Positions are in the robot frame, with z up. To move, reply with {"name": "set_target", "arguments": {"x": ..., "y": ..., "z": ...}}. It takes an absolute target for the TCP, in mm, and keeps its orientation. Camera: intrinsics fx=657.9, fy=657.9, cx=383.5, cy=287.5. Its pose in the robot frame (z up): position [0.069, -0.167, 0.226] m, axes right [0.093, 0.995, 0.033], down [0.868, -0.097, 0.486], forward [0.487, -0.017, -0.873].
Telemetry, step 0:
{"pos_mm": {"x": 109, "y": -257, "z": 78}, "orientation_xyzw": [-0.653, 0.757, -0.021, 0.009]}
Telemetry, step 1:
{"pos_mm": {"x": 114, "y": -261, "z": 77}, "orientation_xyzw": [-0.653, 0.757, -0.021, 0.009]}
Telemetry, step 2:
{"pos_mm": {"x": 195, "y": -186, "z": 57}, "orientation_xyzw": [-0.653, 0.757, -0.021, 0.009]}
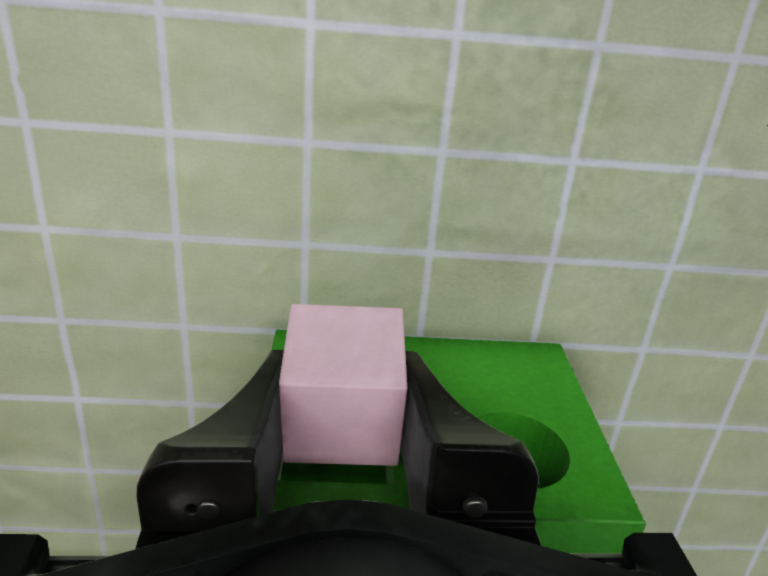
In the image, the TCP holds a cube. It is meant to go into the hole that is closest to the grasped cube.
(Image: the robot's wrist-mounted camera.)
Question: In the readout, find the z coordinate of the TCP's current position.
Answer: 57 mm

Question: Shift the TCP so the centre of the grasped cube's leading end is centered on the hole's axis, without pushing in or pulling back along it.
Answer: {"name": "set_target", "arguments": {"x": 195, "y": -188, "z": 61}}

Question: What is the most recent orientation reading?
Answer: [-0.653, 0.757, -0.021, 0.009]
